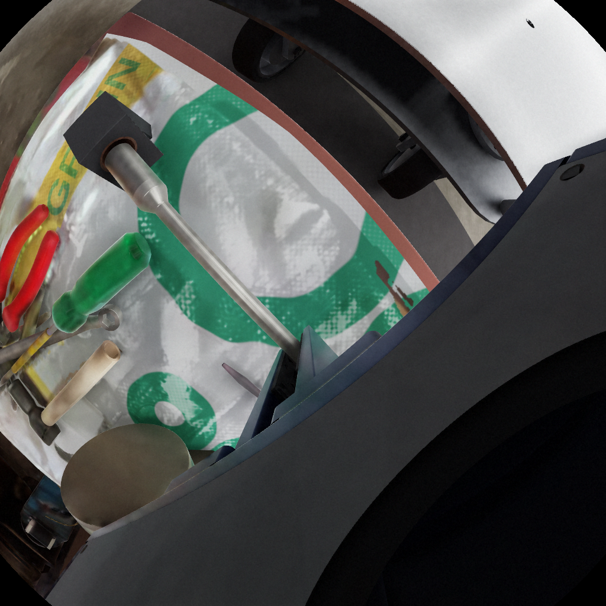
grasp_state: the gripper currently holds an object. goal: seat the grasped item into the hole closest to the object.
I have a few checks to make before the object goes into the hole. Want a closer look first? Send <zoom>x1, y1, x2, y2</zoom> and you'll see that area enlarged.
<zoom>70, 100, 180, 210</zoom>
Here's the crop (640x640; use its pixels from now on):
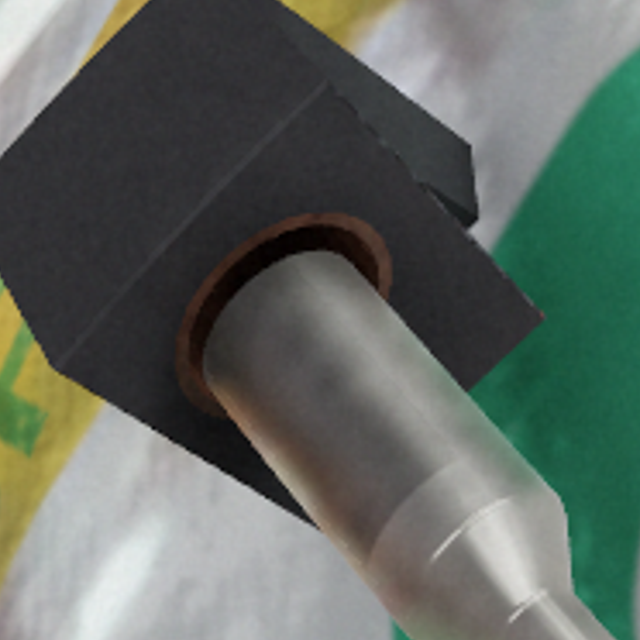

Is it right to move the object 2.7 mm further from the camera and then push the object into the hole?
Not yet. Swing the object's tail end 6° nearer to the camera, pivoting on its leading end. Then make that move, and slide it straight in.

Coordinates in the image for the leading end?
[279, 324]

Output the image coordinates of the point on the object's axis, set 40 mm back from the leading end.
[509, 599]

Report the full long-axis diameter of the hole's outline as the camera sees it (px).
223 px

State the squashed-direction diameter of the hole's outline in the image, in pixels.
144 px

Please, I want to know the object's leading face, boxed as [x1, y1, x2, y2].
[199, 247, 356, 399]

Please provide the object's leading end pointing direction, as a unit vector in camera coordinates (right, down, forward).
[-0.67, -0.72, -0.16]

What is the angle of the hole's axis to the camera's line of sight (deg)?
44°

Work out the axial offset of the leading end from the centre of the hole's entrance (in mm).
2.9 mm

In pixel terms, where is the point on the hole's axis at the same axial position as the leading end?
[296, 334]

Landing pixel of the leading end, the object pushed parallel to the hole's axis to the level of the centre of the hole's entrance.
[267, 308]
